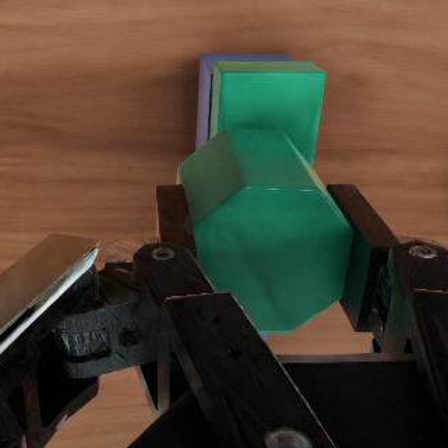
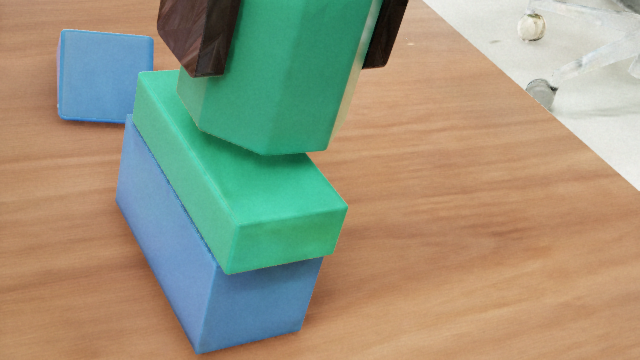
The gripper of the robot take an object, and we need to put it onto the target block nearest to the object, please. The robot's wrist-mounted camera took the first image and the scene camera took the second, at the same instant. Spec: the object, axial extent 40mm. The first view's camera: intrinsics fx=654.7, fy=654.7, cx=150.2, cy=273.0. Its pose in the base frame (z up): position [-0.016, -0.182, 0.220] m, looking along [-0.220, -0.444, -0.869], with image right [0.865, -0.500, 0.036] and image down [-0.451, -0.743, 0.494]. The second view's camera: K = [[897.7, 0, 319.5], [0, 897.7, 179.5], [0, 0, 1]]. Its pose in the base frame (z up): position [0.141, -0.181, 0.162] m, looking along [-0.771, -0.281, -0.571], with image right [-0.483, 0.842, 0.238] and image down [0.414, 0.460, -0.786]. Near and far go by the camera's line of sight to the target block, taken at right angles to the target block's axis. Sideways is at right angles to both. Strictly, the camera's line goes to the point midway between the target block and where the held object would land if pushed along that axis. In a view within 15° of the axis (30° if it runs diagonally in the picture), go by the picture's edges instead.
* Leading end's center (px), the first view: x=243, y=195
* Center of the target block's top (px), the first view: x=262, y=179
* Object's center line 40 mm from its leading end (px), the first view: x=268, y=264
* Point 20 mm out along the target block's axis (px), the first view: x=277, y=208
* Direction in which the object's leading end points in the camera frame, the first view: [-0.02, -0.50, 0.87]
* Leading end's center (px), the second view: x=261, y=107
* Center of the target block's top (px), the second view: x=238, y=134
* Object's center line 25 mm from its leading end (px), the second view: x=285, y=13
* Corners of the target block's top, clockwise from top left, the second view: x=136, y=70, x=238, y=64, x=351, y=206, x=237, y=225
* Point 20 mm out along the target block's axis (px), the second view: x=254, y=61
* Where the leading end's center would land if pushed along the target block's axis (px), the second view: x=257, y=126
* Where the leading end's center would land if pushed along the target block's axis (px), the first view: x=240, y=188
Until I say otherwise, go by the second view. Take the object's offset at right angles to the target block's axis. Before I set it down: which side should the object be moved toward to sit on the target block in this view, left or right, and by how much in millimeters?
Left, 4.0 millimeters
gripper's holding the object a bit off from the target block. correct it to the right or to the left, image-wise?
to the left
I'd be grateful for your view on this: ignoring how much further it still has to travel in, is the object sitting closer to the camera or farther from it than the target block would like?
farther
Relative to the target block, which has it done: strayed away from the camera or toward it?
away
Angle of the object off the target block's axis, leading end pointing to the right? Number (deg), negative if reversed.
-0.4
